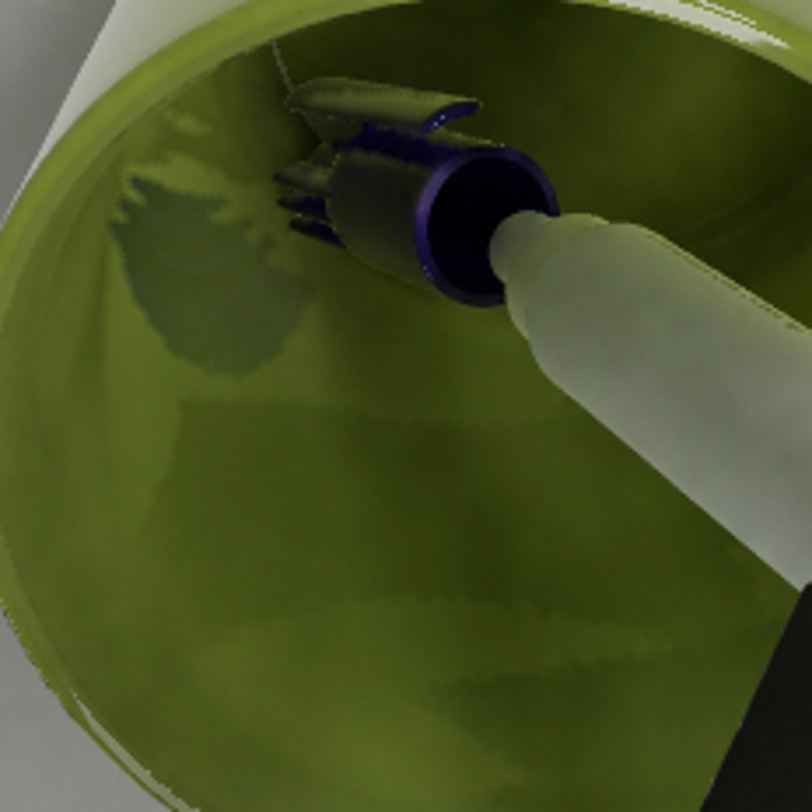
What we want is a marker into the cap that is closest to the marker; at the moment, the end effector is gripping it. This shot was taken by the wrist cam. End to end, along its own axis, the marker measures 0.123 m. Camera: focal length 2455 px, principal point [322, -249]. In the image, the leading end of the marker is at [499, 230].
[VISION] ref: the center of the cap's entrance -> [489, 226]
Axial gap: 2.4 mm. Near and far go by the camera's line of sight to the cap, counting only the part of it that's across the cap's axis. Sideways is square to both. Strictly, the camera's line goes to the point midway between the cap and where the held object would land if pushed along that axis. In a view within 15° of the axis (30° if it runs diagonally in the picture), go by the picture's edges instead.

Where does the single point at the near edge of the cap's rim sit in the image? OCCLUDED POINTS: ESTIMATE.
[430, 206]

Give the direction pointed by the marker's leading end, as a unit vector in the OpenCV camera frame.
[-0.26, -0.05, 0.96]

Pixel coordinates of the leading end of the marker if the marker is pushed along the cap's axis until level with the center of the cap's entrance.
[488, 226]

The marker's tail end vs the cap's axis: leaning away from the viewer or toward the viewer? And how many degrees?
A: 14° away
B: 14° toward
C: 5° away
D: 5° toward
D

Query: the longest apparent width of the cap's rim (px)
140 px

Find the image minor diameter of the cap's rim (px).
122 px

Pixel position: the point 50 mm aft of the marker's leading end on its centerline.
[717, 390]
